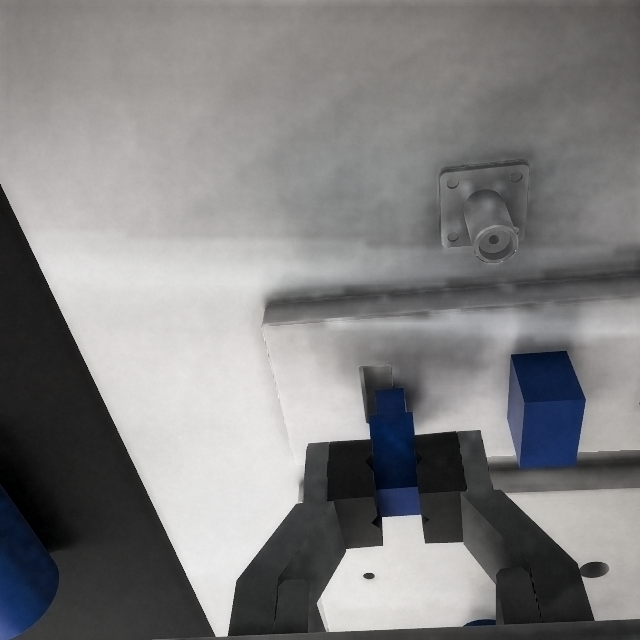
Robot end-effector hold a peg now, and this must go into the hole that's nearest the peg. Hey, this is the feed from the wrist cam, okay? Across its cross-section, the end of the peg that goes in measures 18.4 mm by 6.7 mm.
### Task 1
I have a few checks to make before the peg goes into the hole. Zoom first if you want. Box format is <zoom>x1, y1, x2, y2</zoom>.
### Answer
<zoom>270, 290, 510, 530</zoom>
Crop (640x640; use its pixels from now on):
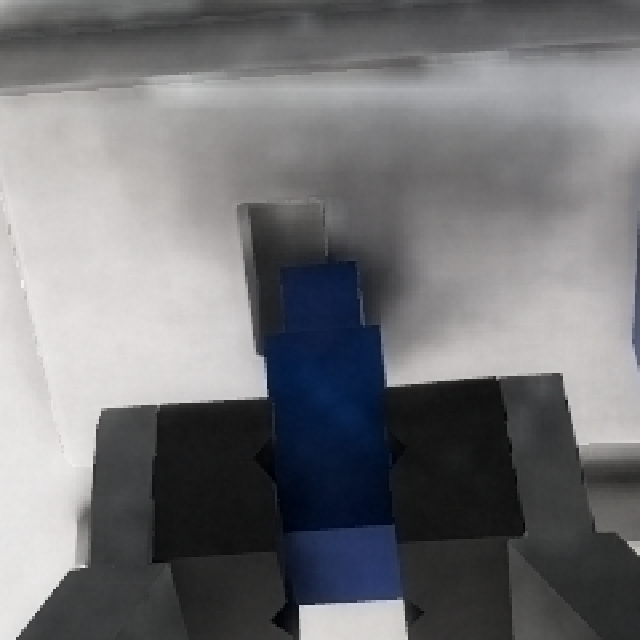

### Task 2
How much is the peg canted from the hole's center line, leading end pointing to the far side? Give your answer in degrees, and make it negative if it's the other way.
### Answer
0

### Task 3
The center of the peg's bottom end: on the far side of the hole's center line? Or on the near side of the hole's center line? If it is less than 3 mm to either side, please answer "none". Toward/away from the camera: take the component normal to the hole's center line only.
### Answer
Far side

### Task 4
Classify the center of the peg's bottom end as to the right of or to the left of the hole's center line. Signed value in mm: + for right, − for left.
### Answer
3.5

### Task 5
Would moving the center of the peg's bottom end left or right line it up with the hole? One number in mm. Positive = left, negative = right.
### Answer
3.5

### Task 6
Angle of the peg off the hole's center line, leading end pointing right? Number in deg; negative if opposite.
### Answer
-1

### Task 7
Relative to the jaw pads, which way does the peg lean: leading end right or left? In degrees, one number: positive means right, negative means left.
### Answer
0

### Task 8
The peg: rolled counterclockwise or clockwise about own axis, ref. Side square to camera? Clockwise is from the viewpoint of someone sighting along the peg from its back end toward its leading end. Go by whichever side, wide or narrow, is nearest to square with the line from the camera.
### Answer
Counterclockwise
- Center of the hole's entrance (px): (288, 281)
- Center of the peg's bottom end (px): (329, 336)
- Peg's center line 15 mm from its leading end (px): (337, 465)
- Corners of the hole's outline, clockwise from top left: (236, 204), (322, 198), (337, 352), (257, 357)
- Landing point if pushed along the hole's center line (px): (327, 315)
